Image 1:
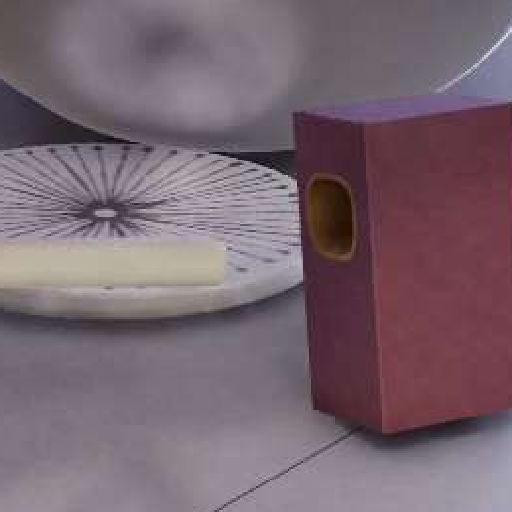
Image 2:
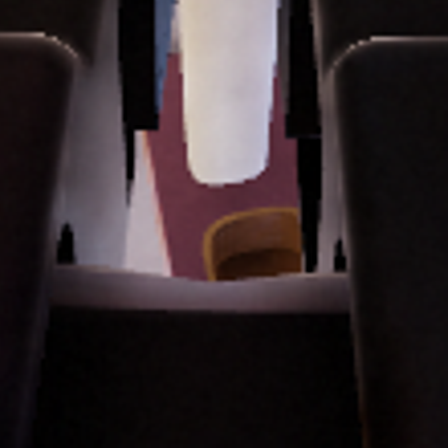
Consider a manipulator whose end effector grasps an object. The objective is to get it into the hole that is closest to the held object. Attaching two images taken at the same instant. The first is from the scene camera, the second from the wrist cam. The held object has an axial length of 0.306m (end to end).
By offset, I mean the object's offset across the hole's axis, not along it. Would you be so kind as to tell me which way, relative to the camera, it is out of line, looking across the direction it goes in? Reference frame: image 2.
Away from the camera
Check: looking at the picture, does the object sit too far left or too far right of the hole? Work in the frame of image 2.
Too far left
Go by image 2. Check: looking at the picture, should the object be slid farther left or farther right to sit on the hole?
Farther right
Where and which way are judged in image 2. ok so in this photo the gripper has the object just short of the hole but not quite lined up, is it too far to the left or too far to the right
too far to the left
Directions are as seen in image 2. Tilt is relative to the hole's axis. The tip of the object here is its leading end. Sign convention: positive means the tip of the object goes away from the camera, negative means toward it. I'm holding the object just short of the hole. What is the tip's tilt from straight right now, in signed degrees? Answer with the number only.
7
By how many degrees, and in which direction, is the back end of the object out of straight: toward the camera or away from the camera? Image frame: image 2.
7°, toward the camera
